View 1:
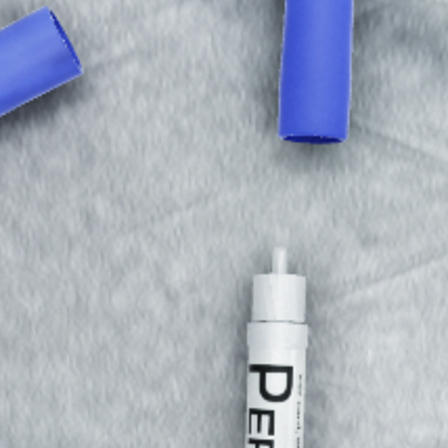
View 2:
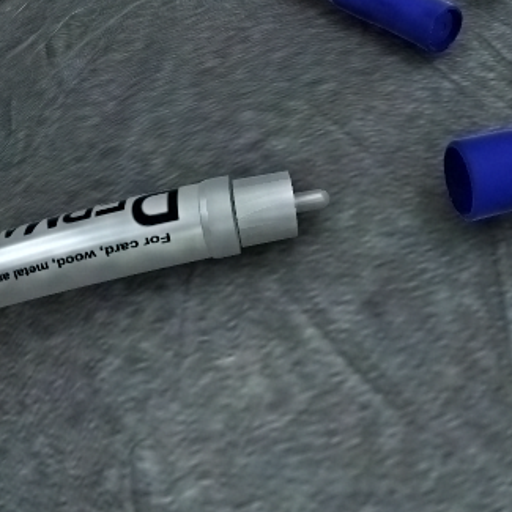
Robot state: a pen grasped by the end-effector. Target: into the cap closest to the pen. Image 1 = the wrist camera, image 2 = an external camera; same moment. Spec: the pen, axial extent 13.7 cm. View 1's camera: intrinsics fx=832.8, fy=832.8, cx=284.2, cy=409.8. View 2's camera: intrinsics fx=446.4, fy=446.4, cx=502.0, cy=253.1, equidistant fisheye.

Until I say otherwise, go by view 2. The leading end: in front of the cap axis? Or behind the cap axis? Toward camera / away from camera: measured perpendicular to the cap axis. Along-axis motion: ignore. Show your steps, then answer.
View 2: leading end at (329, 197), cap at (457, 181)
View 1: leading end at (280, 245), cap at (312, 139)
Let g be the gap along the axis, d the offset away from view 2's camera, and s the offset downward in view 2
s ≈ -3.0 mm
In view 2 it looks 25.6 mm out along the axis: 0.94 g + 0.33 d + 0.01 s = 25.6
In view 1 it looks -6.6 mm across the axis (right is positive): -0.68 d + 0.73 s = -6.6
Solving: g = 25.0 mm, d = 6.5 mm
Answer: Behind
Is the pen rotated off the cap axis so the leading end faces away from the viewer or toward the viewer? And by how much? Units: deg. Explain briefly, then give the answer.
If it were straight, the pen would be seen about 87° from end-on
It's seen about 80° from end-on
Its rear end leans 87 - 80 = 7° toward the viewer, so its leading end points away from the viewer
Answer: Away, 7°
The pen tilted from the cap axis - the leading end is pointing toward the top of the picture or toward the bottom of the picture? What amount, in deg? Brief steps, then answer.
Leading end at (329, 197)
50 mm back along its center line: (91, 245)
If it were straight, that would be at (107, 265)
The difference has a component of 22.9 px toward the top of the picture
At about 5.16 px/mm, that's 22.9 / 5.16 = 4.4 mm
Its rear end leans asin(4.4 / 50) = 5° that way, so its leading end points toward the bottom of the picture
Answer: Down, 5°
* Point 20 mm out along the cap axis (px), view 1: (308, 226)
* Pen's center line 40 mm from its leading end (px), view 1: (275, 408)
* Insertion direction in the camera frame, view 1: [0.05, -0.98, -0.19]
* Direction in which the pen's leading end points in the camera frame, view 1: [0.03, -1.00, -0.04]
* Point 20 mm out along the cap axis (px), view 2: (359, 205)
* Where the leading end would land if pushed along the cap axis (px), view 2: (444, 169)
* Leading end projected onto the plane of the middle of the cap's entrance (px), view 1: (285, 139)
